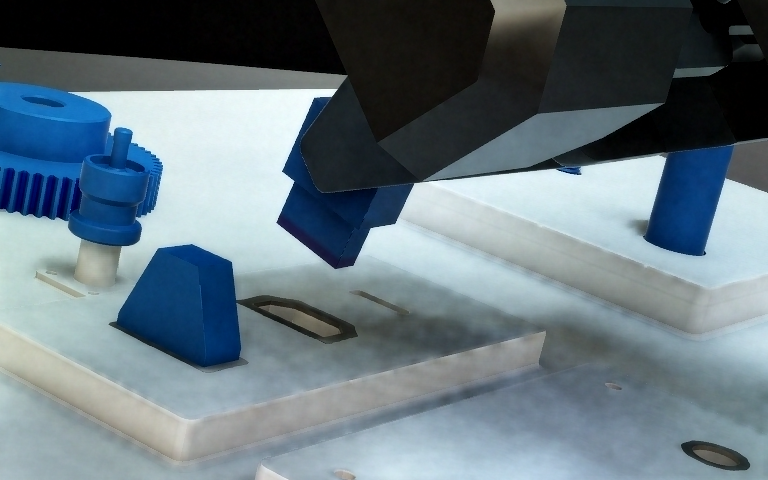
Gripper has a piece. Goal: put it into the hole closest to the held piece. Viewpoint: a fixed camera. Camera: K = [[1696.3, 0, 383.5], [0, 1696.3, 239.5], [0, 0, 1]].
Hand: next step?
Tilt the piece's back end 11° to the left and 9° further from the camera, pivoting on its lower end. Then slide it straight in.
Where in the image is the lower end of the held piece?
(317, 243)
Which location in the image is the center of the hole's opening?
(302, 317)
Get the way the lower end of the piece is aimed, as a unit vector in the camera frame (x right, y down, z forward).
[-0.39, 0.83, 0.39]
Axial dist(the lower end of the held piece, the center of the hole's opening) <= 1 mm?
No
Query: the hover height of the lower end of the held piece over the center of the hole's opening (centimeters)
1.5 cm
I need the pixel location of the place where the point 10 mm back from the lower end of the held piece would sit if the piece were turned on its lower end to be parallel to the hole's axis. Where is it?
(328, 194)
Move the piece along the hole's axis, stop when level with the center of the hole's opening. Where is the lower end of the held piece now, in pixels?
(301, 316)
